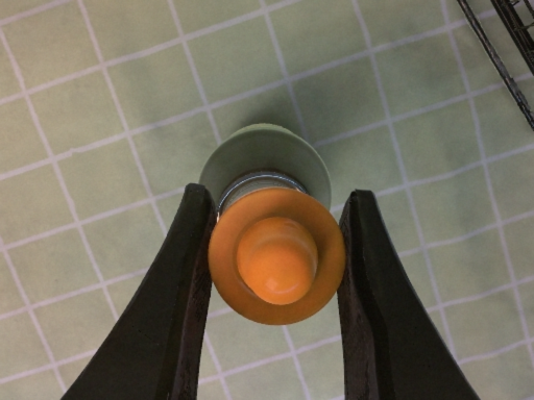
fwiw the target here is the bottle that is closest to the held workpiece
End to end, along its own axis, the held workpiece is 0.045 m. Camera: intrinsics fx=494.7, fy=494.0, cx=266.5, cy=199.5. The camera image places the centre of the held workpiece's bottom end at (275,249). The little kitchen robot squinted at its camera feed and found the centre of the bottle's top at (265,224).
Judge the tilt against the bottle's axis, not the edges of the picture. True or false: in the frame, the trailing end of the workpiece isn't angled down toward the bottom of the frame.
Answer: True

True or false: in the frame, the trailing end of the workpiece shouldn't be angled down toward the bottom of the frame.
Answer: False

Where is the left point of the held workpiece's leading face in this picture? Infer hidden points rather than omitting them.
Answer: (212,249)

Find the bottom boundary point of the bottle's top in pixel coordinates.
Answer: (265,265)

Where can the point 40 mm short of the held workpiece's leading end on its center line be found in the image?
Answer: (280,270)

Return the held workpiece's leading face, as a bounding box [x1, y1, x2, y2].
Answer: [212, 186, 337, 312]

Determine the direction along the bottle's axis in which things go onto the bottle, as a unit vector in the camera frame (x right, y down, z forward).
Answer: [-0.01, -0.17, 0.98]

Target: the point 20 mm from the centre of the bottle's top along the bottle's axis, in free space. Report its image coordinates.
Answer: (266,241)

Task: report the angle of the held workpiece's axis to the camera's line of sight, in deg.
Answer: 5 degrees

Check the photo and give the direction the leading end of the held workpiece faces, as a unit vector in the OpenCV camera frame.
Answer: [-0.01, 0.01, 1.00]

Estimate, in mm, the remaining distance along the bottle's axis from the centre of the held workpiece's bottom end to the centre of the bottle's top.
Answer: Can't tell exactly when looking along the axis: about 14 to 30 mm. A side view would settle it.

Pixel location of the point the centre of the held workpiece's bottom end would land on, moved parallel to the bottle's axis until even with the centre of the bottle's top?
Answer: (272,224)

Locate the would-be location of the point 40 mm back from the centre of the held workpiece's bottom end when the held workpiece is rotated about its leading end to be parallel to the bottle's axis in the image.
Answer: (281,312)
